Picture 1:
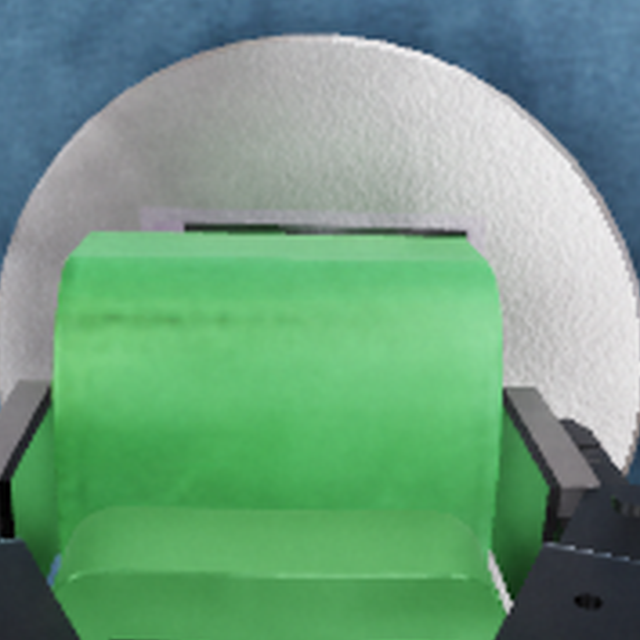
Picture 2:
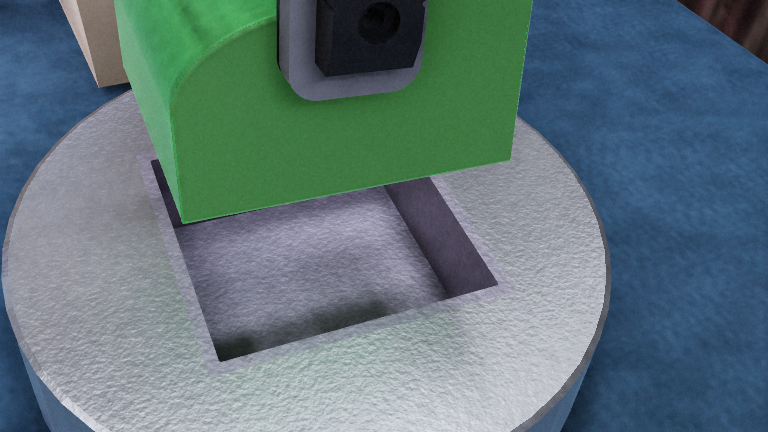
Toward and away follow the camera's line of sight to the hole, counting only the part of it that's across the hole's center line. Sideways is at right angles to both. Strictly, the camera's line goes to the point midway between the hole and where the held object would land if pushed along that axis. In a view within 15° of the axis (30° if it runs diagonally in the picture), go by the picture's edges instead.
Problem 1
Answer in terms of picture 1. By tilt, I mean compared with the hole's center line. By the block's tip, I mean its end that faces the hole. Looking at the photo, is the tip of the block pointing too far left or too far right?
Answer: It's pointing too far left.

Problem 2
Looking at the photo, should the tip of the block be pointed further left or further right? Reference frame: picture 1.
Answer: It should be pointed further right.

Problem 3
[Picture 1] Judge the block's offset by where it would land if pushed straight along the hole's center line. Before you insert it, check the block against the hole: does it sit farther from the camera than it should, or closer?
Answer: Closer

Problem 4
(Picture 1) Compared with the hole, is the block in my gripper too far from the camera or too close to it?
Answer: It's too close to the camera.

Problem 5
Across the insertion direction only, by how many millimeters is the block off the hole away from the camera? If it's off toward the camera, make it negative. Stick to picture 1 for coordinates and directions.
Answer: -3 mm

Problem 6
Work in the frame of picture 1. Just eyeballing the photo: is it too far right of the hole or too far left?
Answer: It's too far left.

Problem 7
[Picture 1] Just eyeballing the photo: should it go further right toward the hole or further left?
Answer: It should go further right.
